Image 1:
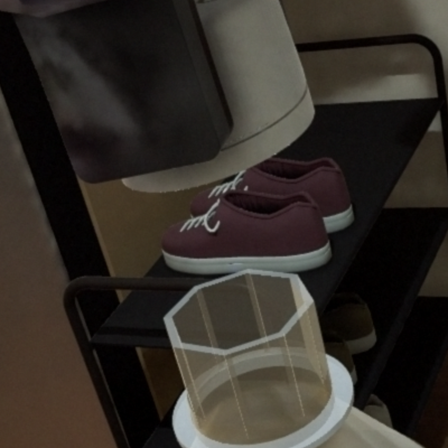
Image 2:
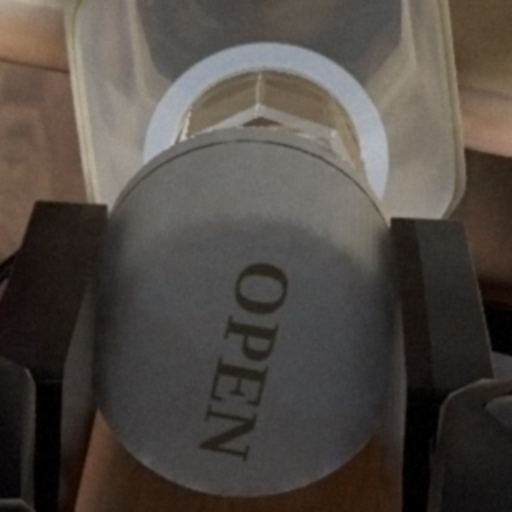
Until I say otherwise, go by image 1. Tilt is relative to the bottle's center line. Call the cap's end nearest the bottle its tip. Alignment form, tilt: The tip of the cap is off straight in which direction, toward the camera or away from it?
The tip is off straight by 2° toward the camera.
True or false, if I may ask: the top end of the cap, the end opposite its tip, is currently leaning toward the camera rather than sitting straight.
False
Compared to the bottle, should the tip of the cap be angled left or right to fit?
Left.
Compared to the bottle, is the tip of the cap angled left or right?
Right.
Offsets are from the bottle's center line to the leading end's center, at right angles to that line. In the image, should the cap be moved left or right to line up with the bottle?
Left
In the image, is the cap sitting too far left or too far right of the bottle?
Right
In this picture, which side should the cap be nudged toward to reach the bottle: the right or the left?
It should be nudged toward the left.
